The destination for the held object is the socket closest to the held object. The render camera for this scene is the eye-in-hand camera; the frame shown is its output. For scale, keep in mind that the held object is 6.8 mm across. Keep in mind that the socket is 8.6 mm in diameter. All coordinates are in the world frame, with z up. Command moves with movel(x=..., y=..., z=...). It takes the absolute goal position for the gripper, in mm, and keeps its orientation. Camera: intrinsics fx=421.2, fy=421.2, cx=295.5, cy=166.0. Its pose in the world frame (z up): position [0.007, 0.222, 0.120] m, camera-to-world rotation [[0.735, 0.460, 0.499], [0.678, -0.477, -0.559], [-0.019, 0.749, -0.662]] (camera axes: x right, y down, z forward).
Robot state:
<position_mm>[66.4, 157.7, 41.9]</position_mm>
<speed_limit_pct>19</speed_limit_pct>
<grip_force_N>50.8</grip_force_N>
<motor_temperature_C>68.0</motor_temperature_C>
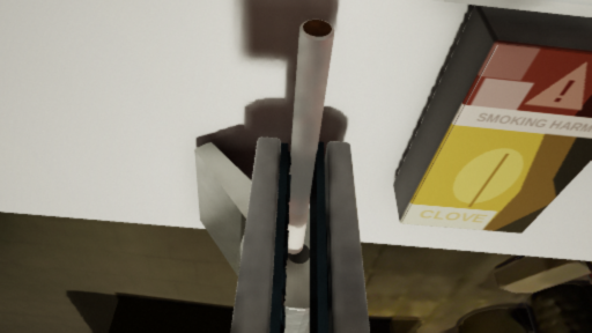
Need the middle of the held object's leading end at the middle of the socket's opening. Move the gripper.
movel(x=70.3, y=156.2, z=42.5)

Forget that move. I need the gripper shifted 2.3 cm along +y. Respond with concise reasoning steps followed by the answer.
Now at [66.4, 157.7, 41.9]
Move by [0.0, 23.0, 0.0]
x: 66.4 + 0.0 = 66.4
y: 157.7 + 23.0 = 180.7
z: 41.9 + 0.0 = 41.9
Answer: movel(x=66.4, y=180.7, z=41.9)
